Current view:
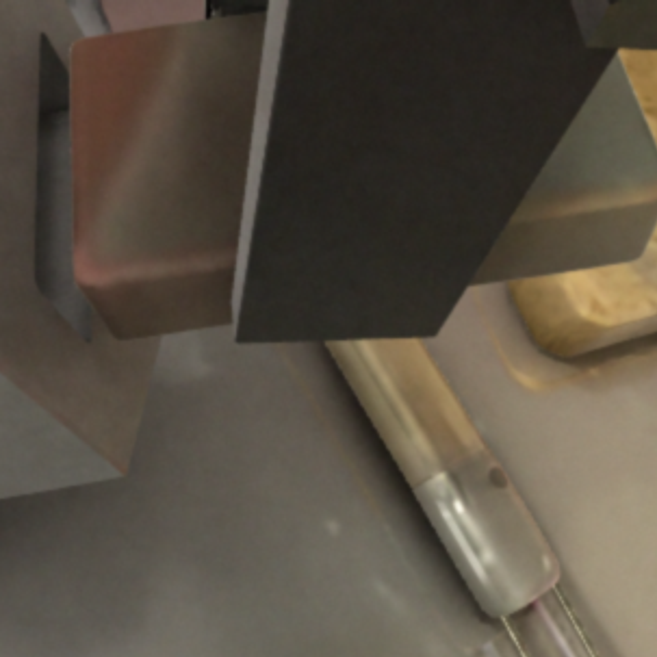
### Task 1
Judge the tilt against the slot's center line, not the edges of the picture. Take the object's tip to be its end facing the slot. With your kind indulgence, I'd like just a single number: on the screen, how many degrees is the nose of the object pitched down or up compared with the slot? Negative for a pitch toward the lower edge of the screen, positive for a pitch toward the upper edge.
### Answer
+3°

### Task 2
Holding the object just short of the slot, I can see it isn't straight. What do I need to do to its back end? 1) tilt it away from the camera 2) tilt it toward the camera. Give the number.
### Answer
2

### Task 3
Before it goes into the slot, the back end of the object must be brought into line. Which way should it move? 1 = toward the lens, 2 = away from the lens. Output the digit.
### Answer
1

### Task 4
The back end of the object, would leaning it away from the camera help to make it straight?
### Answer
No

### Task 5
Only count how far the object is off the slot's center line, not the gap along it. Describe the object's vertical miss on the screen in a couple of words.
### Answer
Too far down

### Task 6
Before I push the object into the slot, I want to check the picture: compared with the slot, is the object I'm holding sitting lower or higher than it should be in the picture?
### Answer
lower
